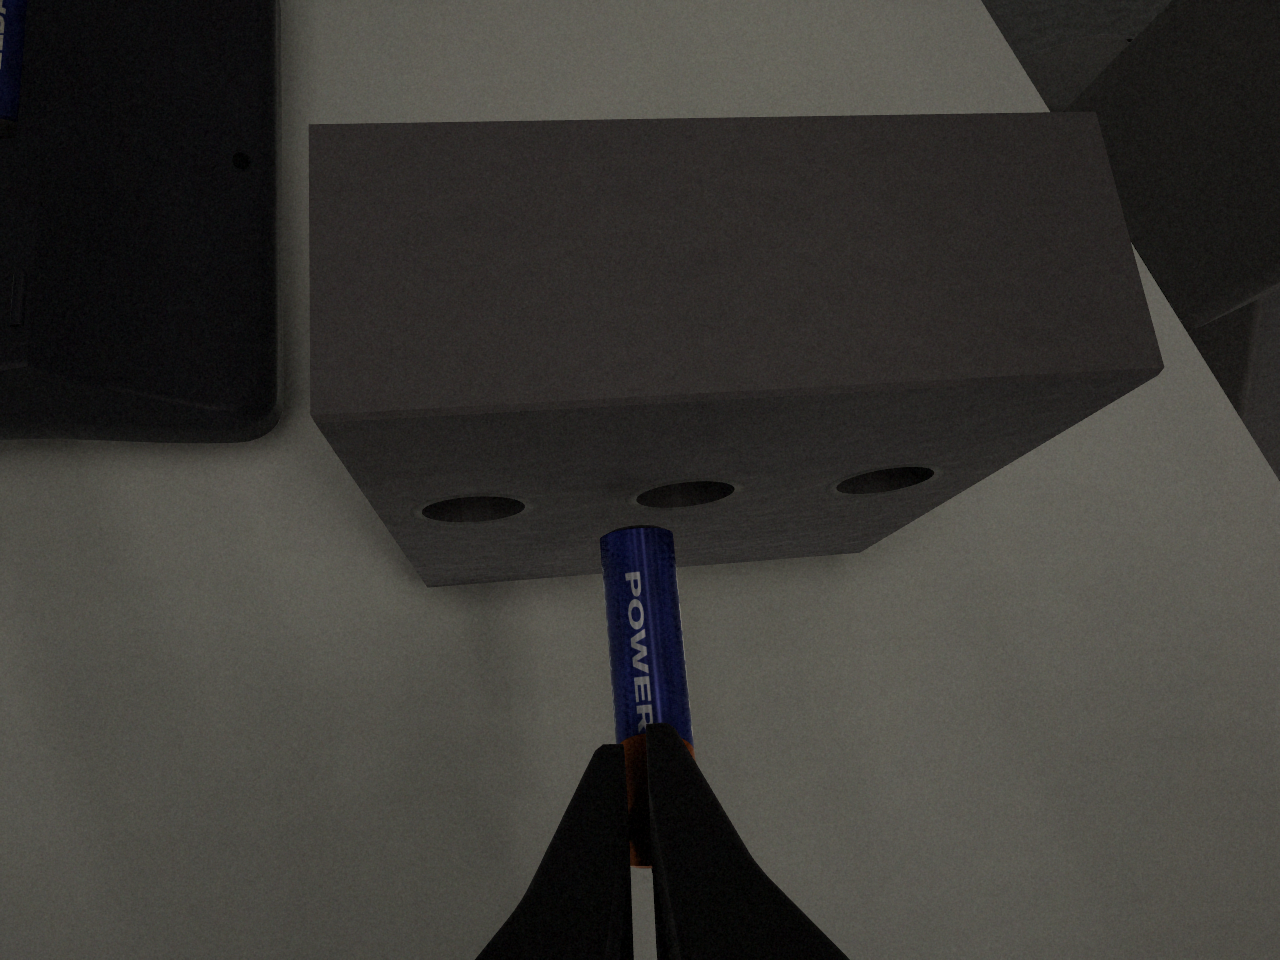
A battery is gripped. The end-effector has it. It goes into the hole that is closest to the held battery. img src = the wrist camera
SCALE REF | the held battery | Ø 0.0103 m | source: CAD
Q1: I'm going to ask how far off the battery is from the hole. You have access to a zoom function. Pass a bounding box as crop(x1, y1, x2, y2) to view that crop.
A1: crop(470, 420, 820, 770)
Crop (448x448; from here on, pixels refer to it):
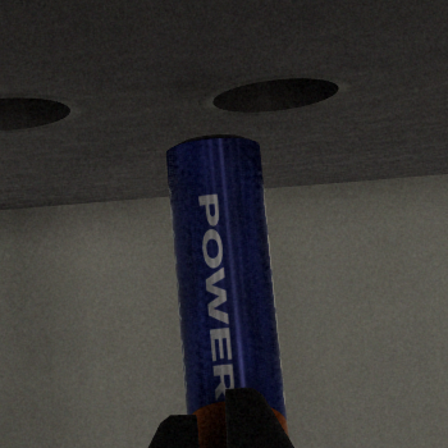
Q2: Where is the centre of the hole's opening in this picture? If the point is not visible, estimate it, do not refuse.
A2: [275, 96]
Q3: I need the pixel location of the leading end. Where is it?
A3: [212, 142]
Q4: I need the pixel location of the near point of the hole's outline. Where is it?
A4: [275, 79]
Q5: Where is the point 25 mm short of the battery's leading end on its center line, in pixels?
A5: [233, 376]
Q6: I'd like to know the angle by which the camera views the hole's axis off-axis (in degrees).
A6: 75.9°
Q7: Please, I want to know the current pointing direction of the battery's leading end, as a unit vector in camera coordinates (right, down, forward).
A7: [-0.09, -0.96, 0.27]
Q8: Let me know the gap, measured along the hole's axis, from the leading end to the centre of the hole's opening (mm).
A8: 6.3 mm
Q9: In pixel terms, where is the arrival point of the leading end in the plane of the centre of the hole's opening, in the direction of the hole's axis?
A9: [206, 87]
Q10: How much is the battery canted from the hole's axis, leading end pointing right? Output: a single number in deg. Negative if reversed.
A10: 0.6
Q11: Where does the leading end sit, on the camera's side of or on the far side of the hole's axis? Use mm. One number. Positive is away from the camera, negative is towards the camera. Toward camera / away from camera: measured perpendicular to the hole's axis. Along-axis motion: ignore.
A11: -7.4
